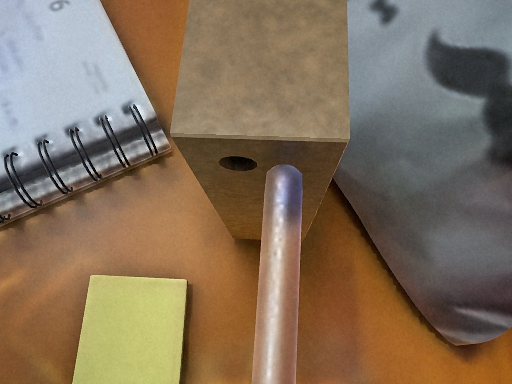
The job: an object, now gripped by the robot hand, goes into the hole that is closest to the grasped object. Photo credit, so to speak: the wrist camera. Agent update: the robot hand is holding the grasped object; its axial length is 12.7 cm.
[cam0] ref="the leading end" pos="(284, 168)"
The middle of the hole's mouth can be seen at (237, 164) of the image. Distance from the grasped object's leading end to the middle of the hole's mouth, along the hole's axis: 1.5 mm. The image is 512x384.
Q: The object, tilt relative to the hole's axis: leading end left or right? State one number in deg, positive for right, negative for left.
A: 1
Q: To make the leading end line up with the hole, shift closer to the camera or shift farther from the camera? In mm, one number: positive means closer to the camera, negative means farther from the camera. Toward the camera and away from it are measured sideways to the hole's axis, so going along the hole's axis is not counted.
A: -2.9
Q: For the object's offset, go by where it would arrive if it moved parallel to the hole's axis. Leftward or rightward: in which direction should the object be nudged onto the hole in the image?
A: Leftward
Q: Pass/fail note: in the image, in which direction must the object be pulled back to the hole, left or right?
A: Left
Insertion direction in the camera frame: [0.06, -0.95, 0.30]
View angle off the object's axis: 69°
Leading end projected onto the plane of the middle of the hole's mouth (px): (284, 161)
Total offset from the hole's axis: 9.8 mm
